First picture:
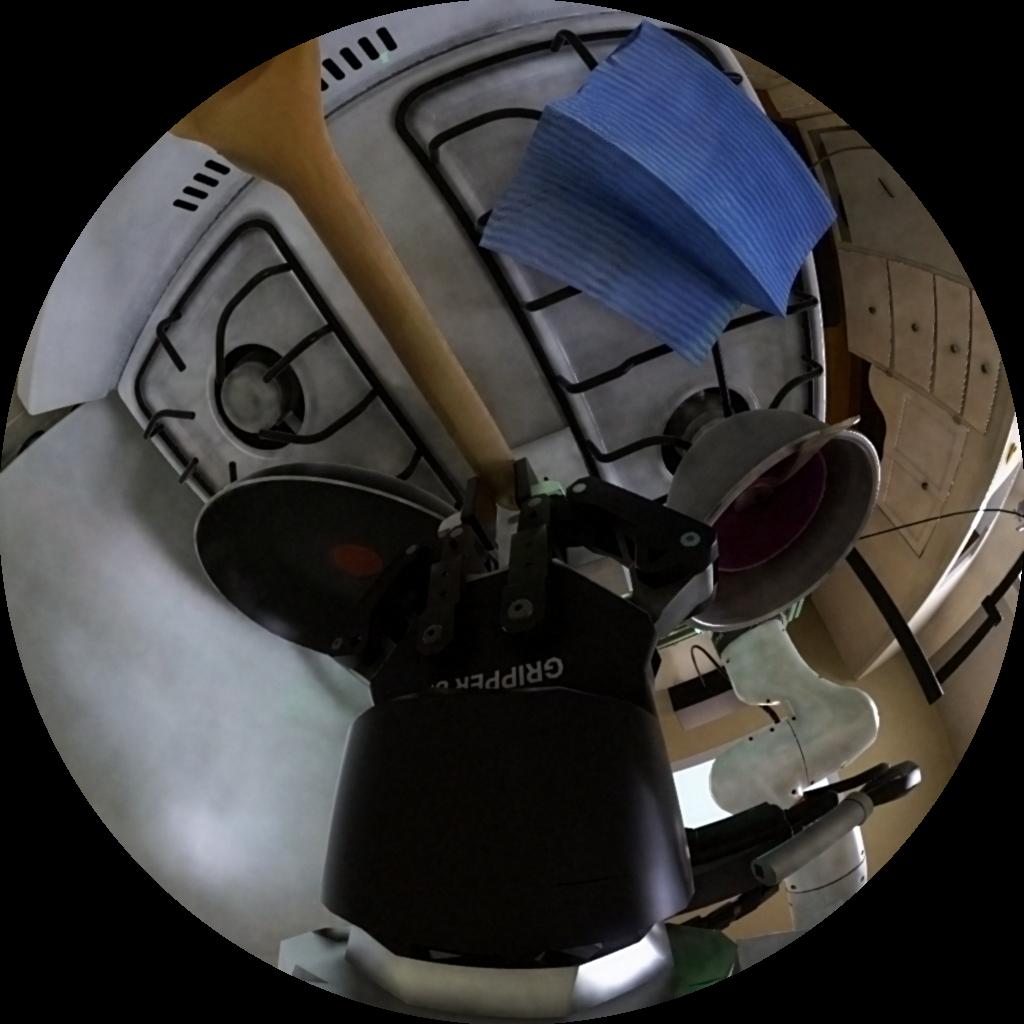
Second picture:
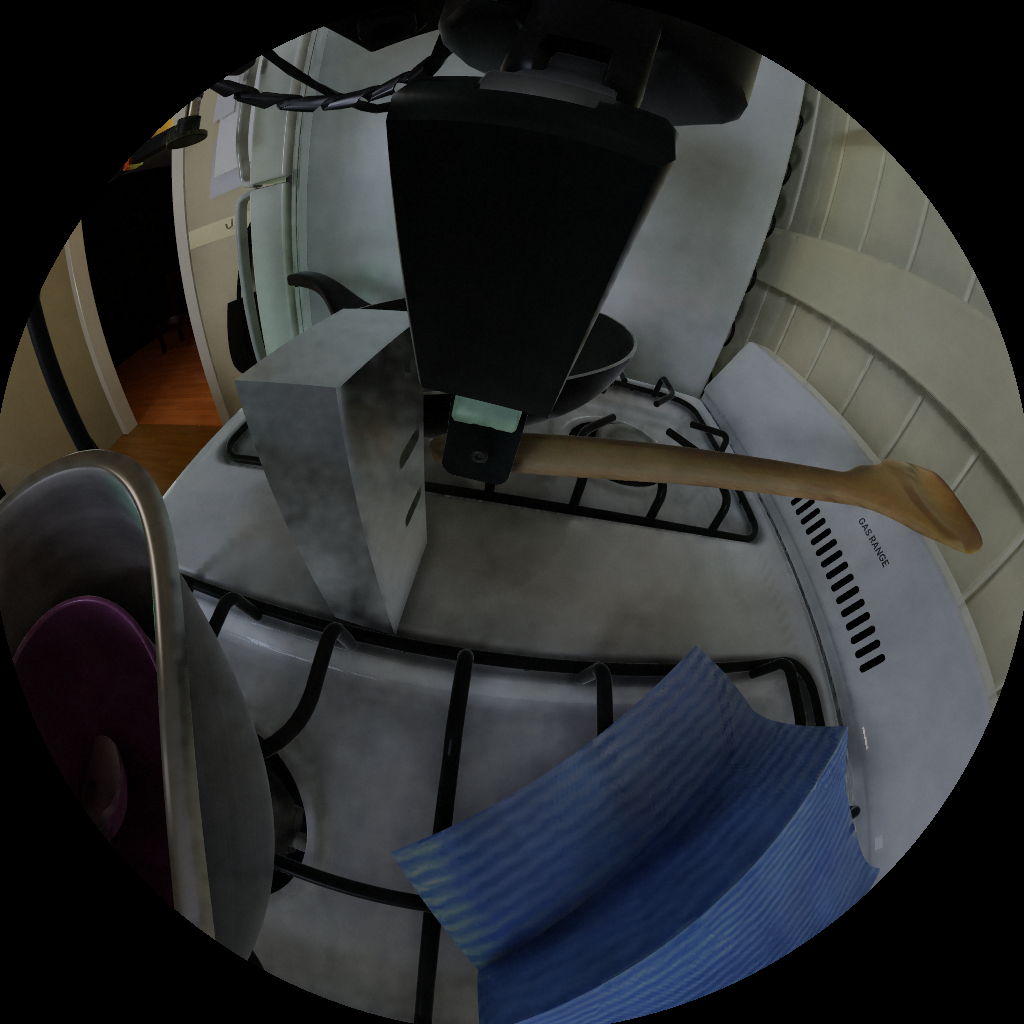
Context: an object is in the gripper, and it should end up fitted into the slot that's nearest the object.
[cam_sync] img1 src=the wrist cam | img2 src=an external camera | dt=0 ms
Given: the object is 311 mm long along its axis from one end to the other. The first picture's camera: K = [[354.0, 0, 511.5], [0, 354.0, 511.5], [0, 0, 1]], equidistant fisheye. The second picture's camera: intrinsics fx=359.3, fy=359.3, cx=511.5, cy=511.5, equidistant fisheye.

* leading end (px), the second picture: [431, 447]
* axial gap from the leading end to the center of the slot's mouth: 8.8 mm
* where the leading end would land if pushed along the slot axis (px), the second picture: [409, 443]
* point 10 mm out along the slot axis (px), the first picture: [517, 503]
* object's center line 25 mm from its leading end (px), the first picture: [500, 477]
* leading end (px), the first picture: [518, 506]
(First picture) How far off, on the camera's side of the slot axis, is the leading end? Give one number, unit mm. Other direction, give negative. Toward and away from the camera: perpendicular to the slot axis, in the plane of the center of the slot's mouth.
+1.8
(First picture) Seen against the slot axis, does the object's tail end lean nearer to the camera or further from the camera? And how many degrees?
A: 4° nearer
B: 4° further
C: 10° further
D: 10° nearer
D
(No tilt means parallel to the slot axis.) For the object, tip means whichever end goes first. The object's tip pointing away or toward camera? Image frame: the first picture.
away
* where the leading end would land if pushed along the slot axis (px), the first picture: [524, 517]
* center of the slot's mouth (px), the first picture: [524, 515]
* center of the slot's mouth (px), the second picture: [409, 447]
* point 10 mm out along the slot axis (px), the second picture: [434, 452]
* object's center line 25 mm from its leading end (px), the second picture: [497, 450]
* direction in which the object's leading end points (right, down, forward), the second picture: [-0.99, -0.07, 0.12]
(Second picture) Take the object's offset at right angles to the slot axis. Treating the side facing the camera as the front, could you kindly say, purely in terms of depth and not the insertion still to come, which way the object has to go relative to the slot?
Toward the back
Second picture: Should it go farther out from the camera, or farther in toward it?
Farther out from the camera, 1.2 mm.
